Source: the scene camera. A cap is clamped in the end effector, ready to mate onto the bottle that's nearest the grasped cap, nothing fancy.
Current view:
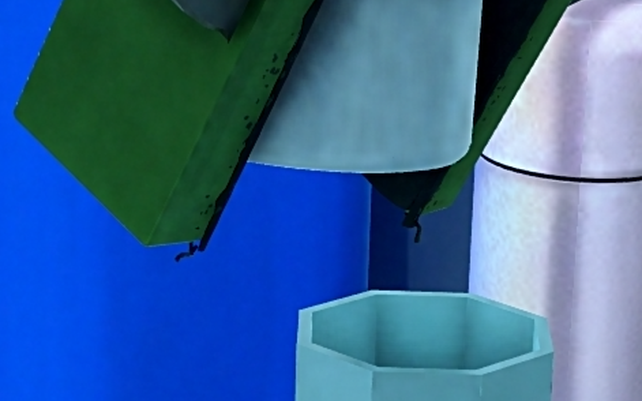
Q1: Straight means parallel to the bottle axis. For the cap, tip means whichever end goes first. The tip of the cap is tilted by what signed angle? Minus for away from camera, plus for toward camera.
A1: +5°
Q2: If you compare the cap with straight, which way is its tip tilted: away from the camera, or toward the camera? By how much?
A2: Toward the camera, 5 degrees
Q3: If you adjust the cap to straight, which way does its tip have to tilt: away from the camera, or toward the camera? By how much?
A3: Away from the camera, 5 degrees
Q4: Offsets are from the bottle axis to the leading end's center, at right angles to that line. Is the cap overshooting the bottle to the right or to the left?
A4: left
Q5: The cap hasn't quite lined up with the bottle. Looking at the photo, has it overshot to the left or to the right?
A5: It has overshot to the left.
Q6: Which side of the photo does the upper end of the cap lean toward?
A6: The right.
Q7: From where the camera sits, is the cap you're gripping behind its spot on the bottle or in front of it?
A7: Behind
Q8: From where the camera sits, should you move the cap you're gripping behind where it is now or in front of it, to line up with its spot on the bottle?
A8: In front
